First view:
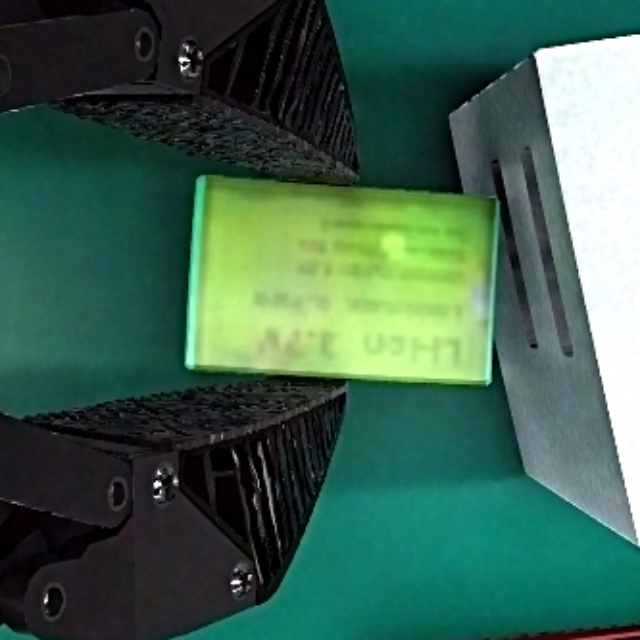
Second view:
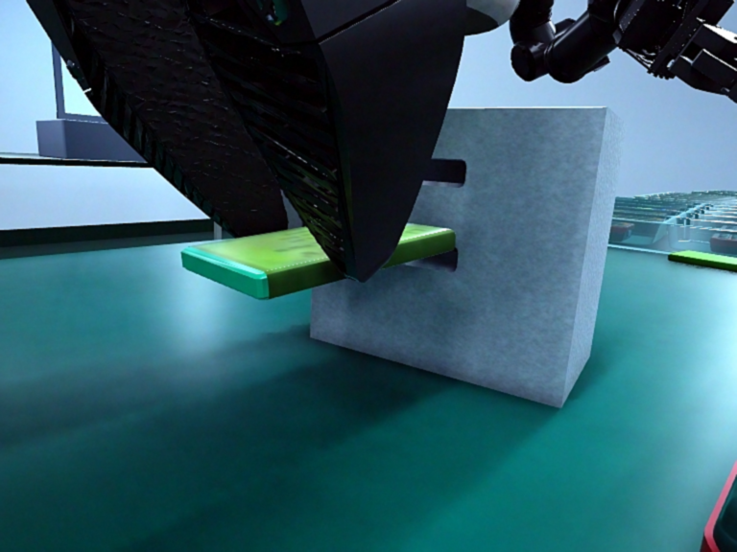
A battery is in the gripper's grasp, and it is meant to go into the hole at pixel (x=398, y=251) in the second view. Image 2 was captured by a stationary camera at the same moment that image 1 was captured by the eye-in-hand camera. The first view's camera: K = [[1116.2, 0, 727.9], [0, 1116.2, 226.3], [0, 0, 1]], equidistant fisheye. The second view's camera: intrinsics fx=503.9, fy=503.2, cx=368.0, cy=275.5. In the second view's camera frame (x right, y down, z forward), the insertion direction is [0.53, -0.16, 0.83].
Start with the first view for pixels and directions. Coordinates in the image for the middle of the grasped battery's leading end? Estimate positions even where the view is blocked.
(494, 291)
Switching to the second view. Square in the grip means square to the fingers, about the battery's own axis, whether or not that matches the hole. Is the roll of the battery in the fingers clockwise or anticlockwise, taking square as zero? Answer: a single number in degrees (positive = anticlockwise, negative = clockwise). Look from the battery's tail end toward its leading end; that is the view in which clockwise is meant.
1
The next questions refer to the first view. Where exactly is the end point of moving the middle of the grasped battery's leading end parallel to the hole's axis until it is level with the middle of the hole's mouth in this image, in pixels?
(528, 284)
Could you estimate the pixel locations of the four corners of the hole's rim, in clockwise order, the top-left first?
(490, 161), (498, 158), (538, 349), (528, 347)
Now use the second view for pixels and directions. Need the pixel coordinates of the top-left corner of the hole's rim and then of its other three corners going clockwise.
(347, 231), (458, 247), (456, 273), (346, 254)
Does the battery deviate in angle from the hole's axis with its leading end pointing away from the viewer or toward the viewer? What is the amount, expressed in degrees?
17° toward
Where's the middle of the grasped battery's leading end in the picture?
(406, 231)
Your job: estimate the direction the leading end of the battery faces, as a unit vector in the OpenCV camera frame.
[0.74, -0.20, 0.64]
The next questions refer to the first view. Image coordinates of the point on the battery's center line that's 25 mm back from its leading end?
(358, 283)
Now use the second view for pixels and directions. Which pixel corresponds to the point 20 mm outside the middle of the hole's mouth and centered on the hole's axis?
(361, 260)
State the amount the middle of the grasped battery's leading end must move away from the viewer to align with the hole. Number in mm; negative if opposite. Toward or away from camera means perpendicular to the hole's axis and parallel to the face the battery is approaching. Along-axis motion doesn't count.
7.6
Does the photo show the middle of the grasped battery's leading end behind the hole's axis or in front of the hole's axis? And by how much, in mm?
7.6 mm in front
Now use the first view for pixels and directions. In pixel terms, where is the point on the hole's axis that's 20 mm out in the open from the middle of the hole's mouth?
(412, 276)
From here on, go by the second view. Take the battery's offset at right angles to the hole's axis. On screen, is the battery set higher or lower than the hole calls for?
higher
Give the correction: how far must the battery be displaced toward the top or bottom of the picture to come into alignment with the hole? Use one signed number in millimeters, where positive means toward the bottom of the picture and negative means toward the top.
+4.8 mm
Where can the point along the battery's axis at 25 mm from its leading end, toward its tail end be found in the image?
(335, 246)
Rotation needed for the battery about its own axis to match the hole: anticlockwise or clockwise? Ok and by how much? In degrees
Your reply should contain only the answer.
2° clockwise
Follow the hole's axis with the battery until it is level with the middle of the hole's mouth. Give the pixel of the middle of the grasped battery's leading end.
(417, 229)
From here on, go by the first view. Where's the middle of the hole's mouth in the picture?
(513, 254)
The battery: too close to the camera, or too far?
Too close
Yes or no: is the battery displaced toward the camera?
Yes
